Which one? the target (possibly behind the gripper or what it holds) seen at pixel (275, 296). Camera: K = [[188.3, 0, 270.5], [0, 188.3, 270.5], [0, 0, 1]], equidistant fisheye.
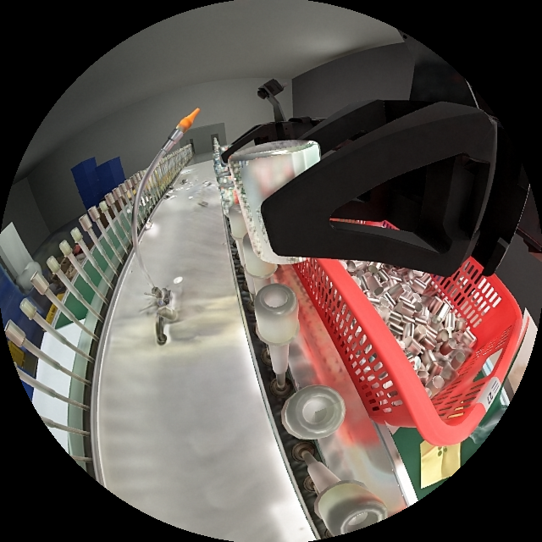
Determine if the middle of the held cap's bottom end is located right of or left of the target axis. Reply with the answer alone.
Right
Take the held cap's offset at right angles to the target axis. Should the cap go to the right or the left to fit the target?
It should go to the left.
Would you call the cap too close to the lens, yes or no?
No
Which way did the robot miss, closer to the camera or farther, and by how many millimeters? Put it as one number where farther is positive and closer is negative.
+3.2 mm
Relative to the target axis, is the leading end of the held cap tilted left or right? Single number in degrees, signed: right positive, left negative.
+8.0
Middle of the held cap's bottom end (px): (288, 240)
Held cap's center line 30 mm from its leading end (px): (273, 153)
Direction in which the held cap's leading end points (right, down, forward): [0.18, 0.73, 0.66]
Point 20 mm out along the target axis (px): (274, 262)
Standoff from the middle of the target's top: 27.4 mm
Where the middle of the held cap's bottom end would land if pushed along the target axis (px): (287, 291)
